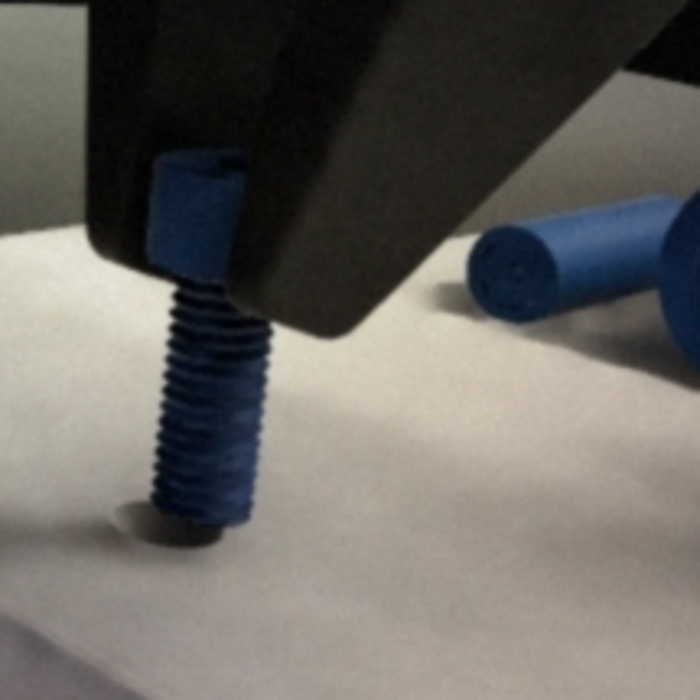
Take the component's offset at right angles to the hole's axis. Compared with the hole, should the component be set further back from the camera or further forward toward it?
Further back

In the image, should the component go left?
Yes

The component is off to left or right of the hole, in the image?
Right

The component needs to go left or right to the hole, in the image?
Left
